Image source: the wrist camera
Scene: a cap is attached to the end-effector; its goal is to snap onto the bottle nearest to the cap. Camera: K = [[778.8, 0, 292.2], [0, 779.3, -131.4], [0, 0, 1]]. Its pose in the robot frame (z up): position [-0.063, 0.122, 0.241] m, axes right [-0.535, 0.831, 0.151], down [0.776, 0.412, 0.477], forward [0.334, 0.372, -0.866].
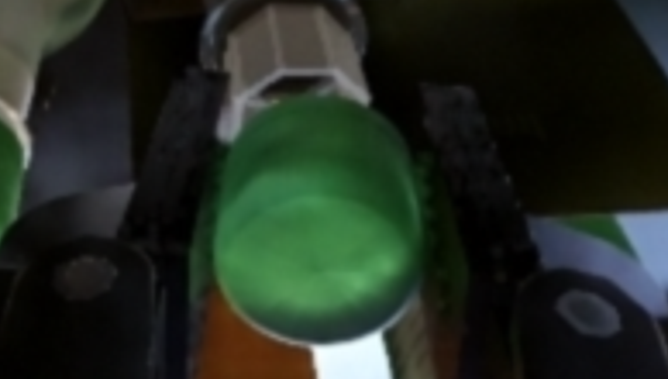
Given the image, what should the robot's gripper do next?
Swing the cap's back end 8.3° right and 12.7° farther from the camera, pivoting on its leading end. Move the cap 1.0 mm left and 5.1 mm closer to the camera. Then guide it straight on.
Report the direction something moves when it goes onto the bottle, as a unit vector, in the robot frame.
[0.00, 0.00, -1.00]
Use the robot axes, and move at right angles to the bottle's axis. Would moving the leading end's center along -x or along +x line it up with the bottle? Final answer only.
-x
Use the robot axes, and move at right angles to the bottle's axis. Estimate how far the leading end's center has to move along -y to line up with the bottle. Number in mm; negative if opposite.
4.2
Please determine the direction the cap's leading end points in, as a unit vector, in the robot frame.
[0.07, 0.25, -0.97]
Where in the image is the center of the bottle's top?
(299, 119)
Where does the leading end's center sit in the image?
(319, 173)
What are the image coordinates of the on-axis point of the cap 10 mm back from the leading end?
(319, 227)
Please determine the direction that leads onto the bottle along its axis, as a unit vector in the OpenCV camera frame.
[-0.15, -0.48, 0.87]
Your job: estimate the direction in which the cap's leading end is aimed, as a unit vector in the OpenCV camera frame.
[0.03, -0.30, 0.95]
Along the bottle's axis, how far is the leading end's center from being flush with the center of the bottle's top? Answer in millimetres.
5.5 mm
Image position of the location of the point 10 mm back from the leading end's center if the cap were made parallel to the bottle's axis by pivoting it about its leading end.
(333, 238)
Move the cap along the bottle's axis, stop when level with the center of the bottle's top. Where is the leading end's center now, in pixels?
(312, 142)
